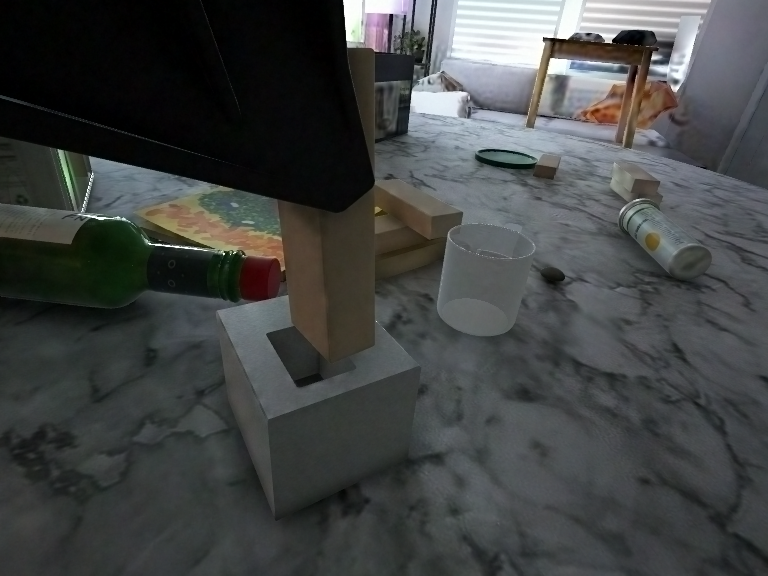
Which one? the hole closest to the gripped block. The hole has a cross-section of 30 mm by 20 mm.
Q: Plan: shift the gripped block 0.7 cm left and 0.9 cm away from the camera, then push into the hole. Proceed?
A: No. Tilt the gripped block's top 4° right, pivoting on its leading end. Turn it 5° clockwise, as seen from its top. Then make that move, and slide it straight in.
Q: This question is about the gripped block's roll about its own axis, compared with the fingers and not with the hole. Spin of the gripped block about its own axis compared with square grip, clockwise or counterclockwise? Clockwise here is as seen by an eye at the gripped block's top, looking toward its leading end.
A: clockwise
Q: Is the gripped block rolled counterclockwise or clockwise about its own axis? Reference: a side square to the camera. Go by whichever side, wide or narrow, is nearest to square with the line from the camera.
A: counterclockwise
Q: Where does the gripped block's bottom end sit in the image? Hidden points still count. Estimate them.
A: [331, 334]
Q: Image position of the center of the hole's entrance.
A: [309, 350]
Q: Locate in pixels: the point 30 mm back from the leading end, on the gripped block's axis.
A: [326, 241]
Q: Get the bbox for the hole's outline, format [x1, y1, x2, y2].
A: [265, 319, 357, 388]
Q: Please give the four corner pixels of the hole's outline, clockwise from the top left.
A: [265, 333], [319, 319], [357, 368], [297, 388]
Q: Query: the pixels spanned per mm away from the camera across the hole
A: 1.9
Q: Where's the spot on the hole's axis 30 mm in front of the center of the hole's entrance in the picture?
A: [308, 269]
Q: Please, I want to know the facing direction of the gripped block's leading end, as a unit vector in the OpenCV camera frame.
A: [-0.01, 0.87, 0.49]
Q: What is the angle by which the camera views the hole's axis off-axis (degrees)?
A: 52°
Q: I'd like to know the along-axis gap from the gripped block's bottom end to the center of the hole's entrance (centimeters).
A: 1.3 cm
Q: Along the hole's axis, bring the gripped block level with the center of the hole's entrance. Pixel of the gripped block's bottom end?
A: [331, 367]
